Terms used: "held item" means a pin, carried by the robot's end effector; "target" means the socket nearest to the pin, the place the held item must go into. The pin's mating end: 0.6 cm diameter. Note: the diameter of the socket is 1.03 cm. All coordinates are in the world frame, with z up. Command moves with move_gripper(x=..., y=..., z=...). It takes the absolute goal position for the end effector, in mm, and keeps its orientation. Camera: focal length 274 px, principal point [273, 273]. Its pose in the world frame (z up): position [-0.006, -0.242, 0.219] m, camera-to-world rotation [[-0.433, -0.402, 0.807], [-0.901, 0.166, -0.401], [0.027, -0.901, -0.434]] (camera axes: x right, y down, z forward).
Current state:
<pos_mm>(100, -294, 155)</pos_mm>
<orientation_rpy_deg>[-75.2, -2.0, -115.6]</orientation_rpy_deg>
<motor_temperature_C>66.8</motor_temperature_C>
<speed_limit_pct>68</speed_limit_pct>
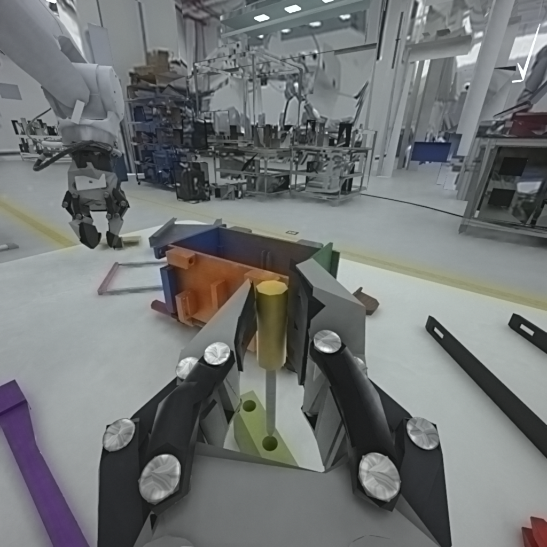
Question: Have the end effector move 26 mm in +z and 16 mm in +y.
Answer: move_gripper(x=100, y=-278, z=181)
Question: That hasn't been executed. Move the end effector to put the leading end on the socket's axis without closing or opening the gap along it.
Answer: move_gripper(x=103, y=-296, z=155)
